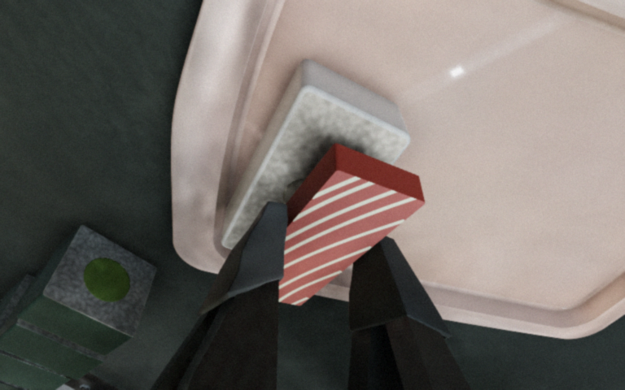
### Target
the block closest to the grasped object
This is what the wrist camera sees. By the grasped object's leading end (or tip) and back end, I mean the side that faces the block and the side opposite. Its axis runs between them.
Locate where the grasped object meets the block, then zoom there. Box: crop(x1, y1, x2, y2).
crop(140, 20, 480, 360)
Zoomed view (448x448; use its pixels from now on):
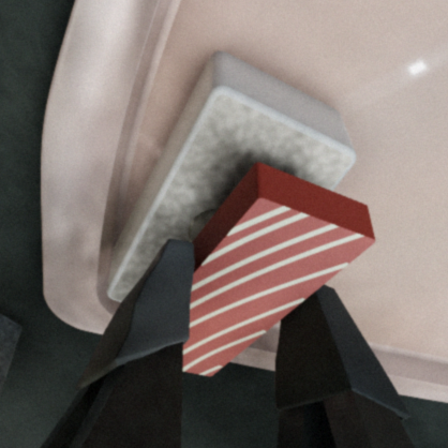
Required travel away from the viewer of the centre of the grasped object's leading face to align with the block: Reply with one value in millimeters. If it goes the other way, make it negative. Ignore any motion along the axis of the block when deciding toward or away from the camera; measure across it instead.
-3.0
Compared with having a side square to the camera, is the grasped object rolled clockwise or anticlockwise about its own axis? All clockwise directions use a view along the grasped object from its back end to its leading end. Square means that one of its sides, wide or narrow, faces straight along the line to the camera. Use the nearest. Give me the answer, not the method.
Clockwise
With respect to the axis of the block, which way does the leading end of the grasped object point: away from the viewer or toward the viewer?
Toward
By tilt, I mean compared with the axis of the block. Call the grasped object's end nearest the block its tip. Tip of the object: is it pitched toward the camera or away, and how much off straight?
Toward, 13.3°
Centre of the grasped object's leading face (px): (229, 274)
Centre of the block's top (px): (219, 235)
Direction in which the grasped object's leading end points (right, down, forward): [-0.02, -0.79, 0.61]
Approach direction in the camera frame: [-0.03, -0.63, 0.78]
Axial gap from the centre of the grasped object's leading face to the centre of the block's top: 11.5 mm
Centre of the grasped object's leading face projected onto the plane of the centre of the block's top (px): (227, 243)
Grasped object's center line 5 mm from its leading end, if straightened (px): (229, 289)
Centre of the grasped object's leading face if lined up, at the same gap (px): (219, 265)
